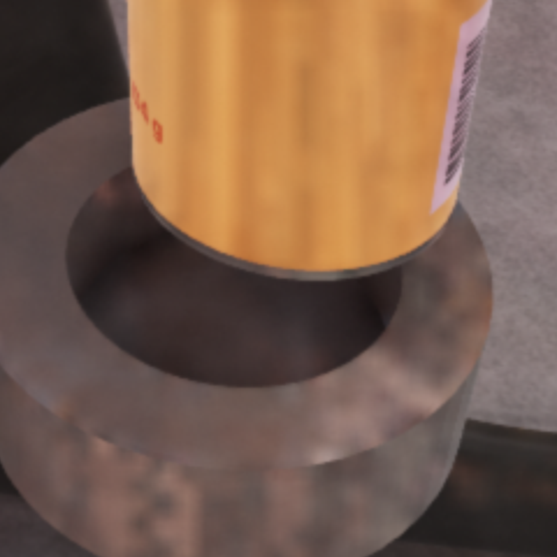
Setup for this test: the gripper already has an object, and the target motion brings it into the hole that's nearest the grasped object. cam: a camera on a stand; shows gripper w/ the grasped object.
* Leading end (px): (298, 174)
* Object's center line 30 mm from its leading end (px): (307, 48)
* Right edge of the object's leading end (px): (456, 192)
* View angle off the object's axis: 53 deg
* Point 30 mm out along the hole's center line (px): (243, 152)
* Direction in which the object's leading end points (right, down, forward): [-0.19, 0.62, 0.76]
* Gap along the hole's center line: 17.3 mm
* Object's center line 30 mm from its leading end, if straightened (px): (308, 57)
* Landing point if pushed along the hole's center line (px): (292, 234)

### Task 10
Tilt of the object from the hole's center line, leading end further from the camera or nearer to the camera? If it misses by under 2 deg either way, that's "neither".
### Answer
Nearer

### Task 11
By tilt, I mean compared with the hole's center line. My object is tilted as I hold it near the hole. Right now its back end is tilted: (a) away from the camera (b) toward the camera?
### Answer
a

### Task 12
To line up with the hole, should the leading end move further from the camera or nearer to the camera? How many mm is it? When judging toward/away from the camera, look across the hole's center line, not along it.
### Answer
Nearer, 9.7 mm
